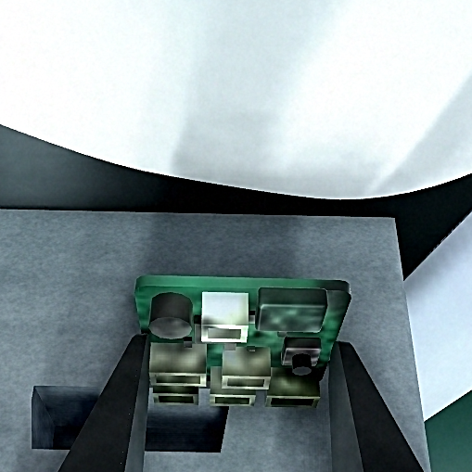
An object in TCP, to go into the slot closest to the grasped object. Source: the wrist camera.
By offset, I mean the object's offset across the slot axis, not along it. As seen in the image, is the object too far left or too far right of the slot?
Too far right

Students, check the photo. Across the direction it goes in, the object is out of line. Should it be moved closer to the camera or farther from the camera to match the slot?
Closer

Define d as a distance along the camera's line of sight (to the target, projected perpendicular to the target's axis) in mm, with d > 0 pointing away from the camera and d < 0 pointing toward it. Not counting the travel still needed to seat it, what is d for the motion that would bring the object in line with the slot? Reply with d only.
-1

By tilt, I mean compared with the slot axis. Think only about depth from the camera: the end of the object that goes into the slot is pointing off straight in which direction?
Away from the camera

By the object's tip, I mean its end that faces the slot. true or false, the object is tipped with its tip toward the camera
false

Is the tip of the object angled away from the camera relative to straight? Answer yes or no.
yes
